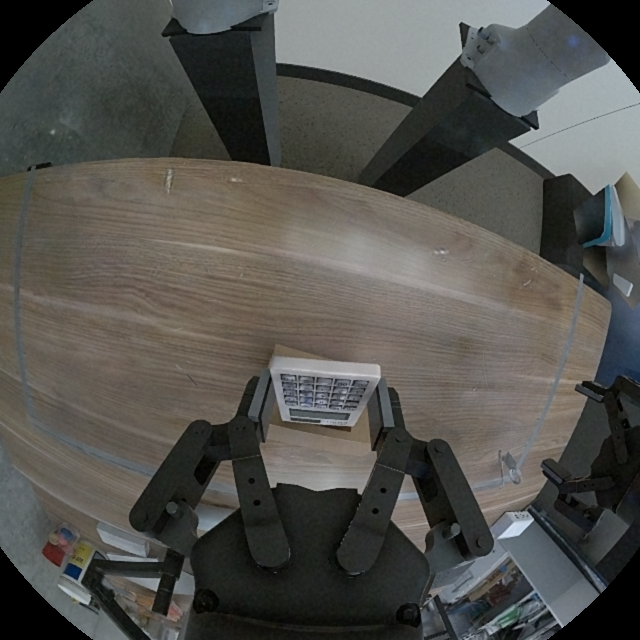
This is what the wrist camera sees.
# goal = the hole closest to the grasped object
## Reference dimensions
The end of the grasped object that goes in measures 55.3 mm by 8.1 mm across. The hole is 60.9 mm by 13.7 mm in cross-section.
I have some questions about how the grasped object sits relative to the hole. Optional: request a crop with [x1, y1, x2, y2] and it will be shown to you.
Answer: [240, 300, 440, 500]
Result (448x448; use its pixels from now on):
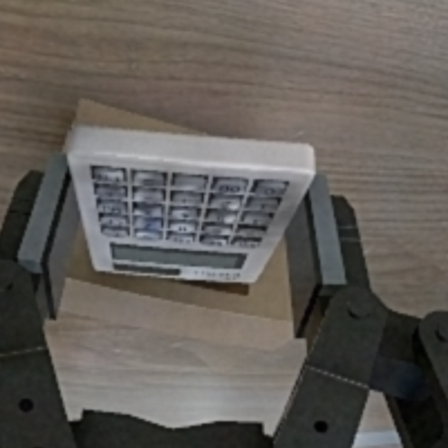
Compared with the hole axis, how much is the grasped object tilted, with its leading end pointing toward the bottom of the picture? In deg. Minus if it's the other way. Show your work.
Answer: Leading end at (175, 268)
50 mm back along its center line: (183, 214)
If it were straight, that would be at (231, 197)
The difference has a component of 20.0 px toward the bottom of the picture
At about 3.15 px/mm, that's 20.0 / 3.15 = 6.3 mm
Its back end leans asin(6.3 / 50) = 7° that way, so its leading end points toward the top of the picture
Answer: -7
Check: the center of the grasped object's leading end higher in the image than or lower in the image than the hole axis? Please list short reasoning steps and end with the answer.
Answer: Leading end at (175, 268), hole at (176, 266)
Gap along the axis ≈ 20.0 mm
Pushed straight in, it lands at (158, 288)
Its miss has a component of 24.9 px toward the bottom of the picture
Scale that way ≈ 2.4 px/mm
Offset = 24.9 / 2.4 = 10.4 mm
Answer: Lower
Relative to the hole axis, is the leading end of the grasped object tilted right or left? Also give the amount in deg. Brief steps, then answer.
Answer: Leading end at (175, 268)
50 mm back along its center line: (183, 214)
If it were straight, that would be at (231, 197)
The difference has a component of 46.9 px left
At about 3.49 px/mm, that's 46.9 / 3.49 = 13.4 mm
Its back end leans asin(13.4 / 50) = 16° that way, so its leading end points right
Answer: 16 deg right
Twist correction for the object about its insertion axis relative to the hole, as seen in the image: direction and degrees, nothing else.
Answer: clockwise 2°
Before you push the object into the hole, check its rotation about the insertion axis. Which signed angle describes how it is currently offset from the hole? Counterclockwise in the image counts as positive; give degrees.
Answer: +2°
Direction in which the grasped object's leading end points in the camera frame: [-0.05, 0.62, 0.79]
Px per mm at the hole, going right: 2.5
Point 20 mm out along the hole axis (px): (193, 244)
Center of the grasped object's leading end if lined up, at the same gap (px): (193, 244)
